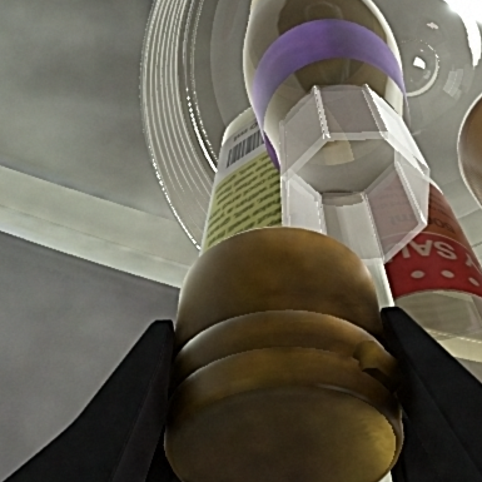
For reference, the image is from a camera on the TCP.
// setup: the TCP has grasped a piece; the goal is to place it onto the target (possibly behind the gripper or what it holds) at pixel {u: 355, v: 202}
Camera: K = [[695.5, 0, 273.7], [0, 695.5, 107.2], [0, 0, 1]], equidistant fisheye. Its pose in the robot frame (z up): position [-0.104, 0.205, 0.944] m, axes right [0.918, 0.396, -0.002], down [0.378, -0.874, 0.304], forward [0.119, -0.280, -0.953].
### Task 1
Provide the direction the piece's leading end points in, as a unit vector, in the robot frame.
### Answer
[-0.08, 0.12, -0.99]
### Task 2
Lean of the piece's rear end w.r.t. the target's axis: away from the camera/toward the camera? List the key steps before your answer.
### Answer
Leading end at (277, 302)
30 mm back along its center line: (283, 440)
If it were straight, that would be at (278, 421)
The difference has a component of 21.0 px away from the camera
At about 5.0 px/mm, that's 21.0 / 5.0 = 4.2 mm
Its rear end leans asin(4.2 / 30) = 8° that way, so its leading end points toward the camera
So: Away
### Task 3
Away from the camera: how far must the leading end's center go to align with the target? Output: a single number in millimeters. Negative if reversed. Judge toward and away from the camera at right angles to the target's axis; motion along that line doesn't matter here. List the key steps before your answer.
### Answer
Leading end at (277, 302), target at (355, 202)
Gap along the axis ≈ 10.3 mm
Pushed straight on, it lands at (277, 272)
Its miss has a component of 60.8 px away from the camera
Scale that way ≈ 4.8 px/mm
Offset = 60.8 / 4.8 = 12.7 mm
So: -12.7
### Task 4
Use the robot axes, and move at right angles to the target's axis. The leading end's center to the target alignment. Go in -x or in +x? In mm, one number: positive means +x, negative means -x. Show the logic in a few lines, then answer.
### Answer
Move right ≈ 15.6 mm, along [0.86, 0.50, 0.00]
Move away from the camera ≈ -12.7 mm, along [0.50, -0.86, 0.00]
x: 15.6 × 0.86 + -12.7 × 0.5 = 7.1 mm
So: 7.1
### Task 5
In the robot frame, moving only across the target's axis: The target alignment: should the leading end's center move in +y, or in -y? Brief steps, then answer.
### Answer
Move right ≈ 15.6 mm, along [0.86, 0.50, 0.00]
Move away from the camera ≈ -12.7 mm, along [0.50, -0.86, 0.00]
y: 15.6 × 0.5 + -12.7 × -0.86 = 18.7 mm
So: +y
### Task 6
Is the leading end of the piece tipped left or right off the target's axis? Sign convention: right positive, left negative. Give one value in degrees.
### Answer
-1
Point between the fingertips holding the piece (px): (278, 342)
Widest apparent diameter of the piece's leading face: 195 px
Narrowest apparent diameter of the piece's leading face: 144 px
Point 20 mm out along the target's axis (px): (369, 258)
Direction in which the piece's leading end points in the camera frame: [-0.03, -0.43, 0.90]
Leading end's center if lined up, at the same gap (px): (362, 229)
